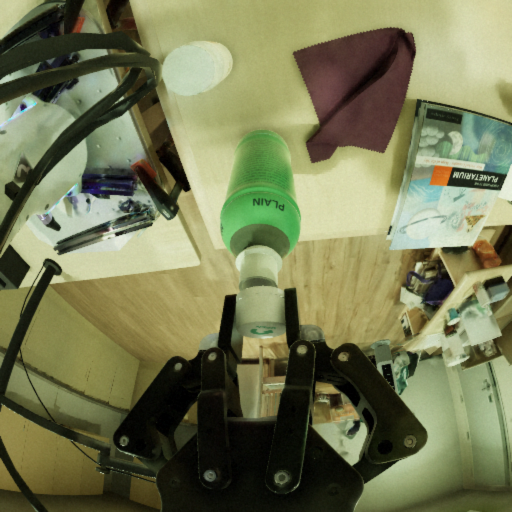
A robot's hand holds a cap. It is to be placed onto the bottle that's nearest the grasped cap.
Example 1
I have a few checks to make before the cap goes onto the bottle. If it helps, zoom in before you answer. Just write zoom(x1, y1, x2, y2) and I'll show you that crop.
zoom(200, 250, 300, 350)
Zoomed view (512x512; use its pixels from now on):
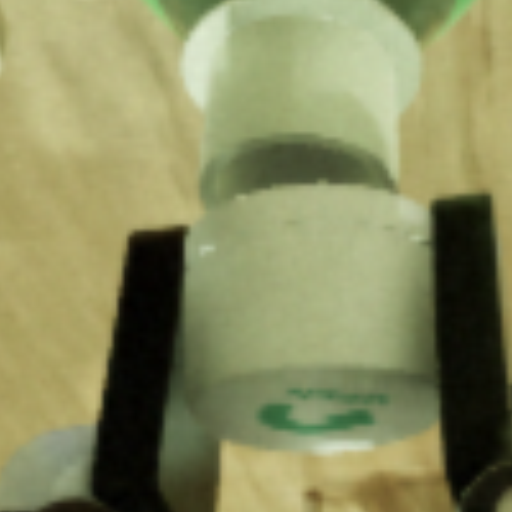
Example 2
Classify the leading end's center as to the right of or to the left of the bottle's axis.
right
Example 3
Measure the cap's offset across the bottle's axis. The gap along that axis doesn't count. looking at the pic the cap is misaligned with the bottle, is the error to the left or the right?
to the right
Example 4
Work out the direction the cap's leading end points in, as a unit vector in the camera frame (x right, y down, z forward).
[-0.02, -0.80, 0.60]
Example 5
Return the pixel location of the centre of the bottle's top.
(297, 195)
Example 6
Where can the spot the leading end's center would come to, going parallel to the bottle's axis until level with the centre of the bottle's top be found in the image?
(317, 170)
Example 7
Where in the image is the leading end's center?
(315, 247)
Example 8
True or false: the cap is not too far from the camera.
True
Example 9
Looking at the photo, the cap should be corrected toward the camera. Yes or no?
No
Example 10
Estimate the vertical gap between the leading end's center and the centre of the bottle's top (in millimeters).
11.2
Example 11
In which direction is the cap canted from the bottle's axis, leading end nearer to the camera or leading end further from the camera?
nearer
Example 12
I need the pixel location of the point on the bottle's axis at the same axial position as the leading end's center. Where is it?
(295, 271)
